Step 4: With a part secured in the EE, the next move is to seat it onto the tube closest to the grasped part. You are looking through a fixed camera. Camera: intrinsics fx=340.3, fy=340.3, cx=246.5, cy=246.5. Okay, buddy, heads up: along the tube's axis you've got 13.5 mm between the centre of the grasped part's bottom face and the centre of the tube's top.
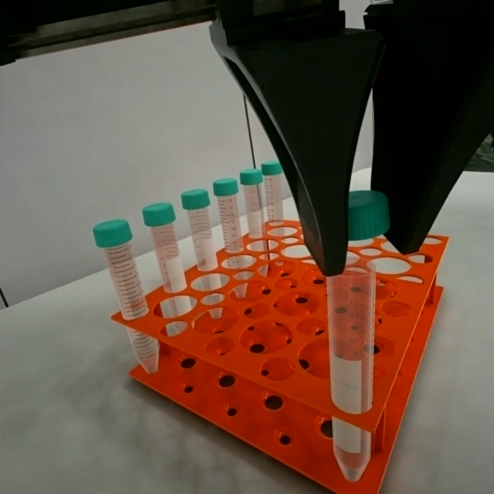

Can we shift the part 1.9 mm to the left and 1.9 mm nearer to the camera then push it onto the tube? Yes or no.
No. Swing the part's top 5 deg to the right, pivoting on its leading end. Then make that move, and push it straight on.

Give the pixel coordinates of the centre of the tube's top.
(350, 266)

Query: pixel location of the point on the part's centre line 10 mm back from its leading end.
(354, 200)

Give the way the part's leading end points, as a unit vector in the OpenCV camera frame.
[0.20, 0.90, 0.38]

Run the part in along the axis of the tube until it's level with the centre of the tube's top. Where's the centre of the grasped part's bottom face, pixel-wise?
(356, 263)

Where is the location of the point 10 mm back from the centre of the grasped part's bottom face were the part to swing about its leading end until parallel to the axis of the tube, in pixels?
(356, 200)
